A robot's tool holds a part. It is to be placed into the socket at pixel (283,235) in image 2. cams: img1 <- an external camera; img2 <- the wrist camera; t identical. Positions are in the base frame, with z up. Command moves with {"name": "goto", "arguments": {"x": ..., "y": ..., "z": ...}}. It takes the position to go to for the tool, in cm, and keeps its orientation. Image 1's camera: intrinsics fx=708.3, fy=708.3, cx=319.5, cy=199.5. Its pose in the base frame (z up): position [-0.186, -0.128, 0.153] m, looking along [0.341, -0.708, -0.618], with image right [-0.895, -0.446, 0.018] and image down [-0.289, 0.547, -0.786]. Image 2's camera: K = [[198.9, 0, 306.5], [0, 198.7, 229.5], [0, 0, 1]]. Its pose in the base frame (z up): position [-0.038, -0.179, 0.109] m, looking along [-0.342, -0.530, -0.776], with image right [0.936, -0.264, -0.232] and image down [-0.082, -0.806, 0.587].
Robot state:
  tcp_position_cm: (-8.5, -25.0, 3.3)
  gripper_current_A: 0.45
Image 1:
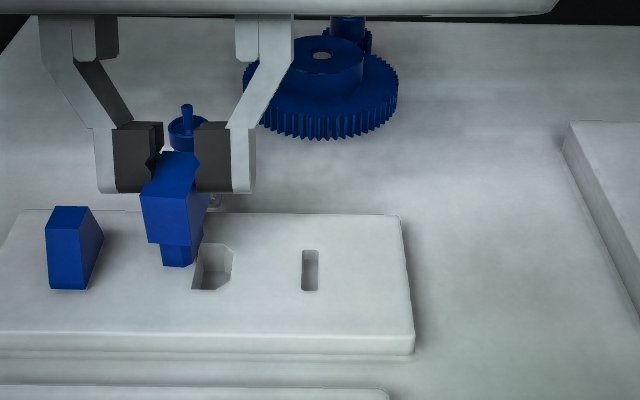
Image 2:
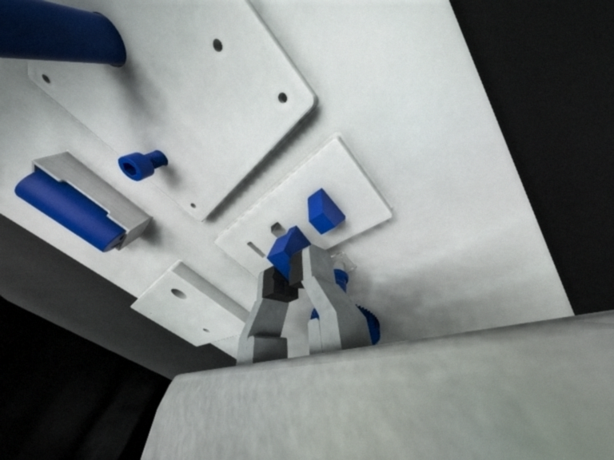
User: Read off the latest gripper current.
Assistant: 0.45 A
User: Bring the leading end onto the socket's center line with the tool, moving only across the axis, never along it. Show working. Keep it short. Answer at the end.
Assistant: Now at (-8.5, -25.0, 3.3)
Move by (-1.1, 0.2, 0.0)
x: -8.5 - 1.1 = -9.6
y: -25.0 + 0.2 = -24.8
z: 3.3 + 0.0 = 3.3
=> {"name": "goto", "arguments": {"x": -9.6, "y": -24.8, "z": 3.3}}
